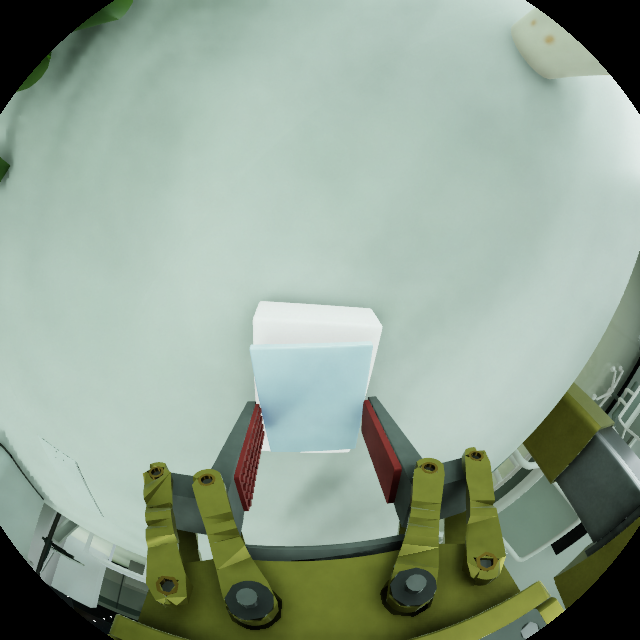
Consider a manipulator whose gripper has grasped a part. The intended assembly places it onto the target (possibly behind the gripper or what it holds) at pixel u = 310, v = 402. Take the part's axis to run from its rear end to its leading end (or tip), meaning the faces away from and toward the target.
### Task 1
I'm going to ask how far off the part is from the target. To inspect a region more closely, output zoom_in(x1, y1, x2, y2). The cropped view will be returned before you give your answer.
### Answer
zoom_in(170, 200, 450, 480)
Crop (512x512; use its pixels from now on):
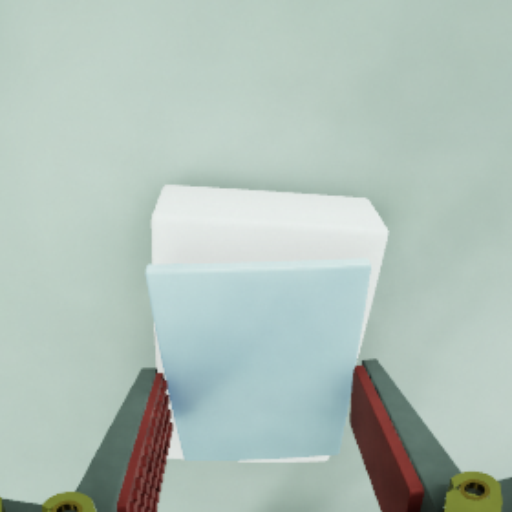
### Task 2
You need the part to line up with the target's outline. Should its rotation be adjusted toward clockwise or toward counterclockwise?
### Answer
It should be adjusted toward clockwise.
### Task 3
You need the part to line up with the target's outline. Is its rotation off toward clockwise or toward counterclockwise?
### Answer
It's off toward counterclockwise.
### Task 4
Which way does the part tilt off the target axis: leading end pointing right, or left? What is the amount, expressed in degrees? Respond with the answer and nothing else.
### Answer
right, 0.6 deg
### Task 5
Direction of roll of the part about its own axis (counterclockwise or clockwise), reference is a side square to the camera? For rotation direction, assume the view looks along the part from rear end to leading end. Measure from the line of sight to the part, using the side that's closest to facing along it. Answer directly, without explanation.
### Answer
clockwise
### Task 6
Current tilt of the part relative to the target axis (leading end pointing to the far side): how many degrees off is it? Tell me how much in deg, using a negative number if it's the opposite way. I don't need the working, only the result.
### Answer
-4.1
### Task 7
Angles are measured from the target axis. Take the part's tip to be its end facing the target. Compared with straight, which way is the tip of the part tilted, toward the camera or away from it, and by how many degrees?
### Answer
Toward the camera, 4.1°
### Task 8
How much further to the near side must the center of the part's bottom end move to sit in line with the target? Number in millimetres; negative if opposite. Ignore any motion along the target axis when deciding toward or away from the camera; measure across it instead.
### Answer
-6
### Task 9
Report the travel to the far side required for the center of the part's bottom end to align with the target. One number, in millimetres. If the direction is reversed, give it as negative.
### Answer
+6
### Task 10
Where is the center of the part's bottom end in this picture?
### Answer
(260,376)
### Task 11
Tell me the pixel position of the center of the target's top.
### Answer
(257,369)
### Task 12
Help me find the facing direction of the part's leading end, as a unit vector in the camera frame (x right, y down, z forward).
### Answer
[-0.07, -0.49, 0.87]
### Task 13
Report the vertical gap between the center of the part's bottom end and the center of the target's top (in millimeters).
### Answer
10 mm
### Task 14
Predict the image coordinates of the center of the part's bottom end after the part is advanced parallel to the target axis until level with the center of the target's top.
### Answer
(258,355)
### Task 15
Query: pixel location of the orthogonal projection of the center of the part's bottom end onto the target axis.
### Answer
(259,391)
